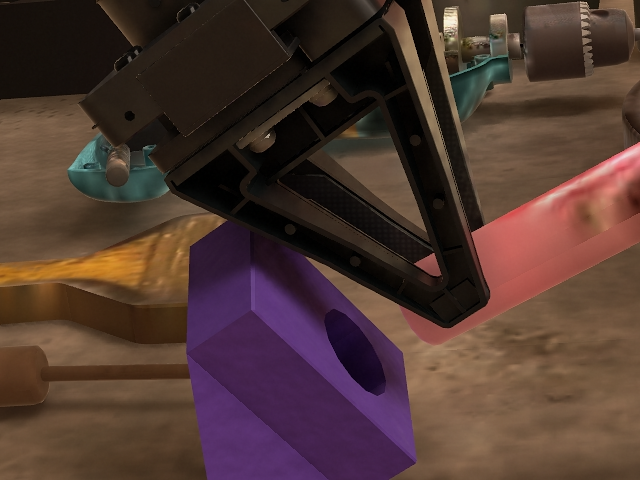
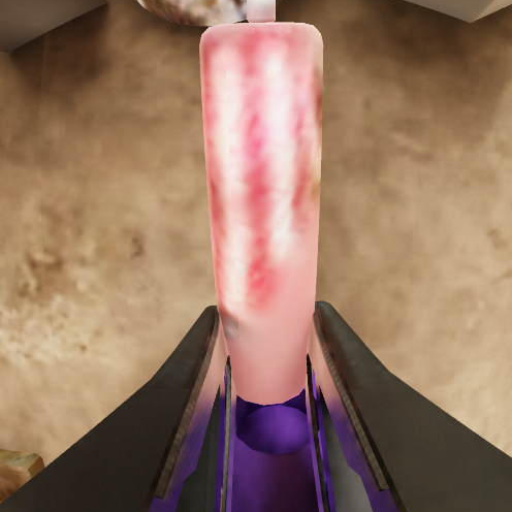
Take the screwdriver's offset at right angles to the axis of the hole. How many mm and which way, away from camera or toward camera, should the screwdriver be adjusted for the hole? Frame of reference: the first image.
2 mm toward the camera.

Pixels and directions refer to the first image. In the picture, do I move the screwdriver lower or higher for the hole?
Move it lower in the picture.

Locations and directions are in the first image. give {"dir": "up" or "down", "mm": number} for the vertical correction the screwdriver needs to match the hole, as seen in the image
{"dir": "down", "mm": 1}

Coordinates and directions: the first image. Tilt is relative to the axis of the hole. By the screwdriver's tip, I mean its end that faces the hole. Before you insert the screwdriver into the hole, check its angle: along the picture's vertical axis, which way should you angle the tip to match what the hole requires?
Down

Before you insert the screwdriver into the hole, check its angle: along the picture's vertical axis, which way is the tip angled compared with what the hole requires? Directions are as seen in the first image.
Up
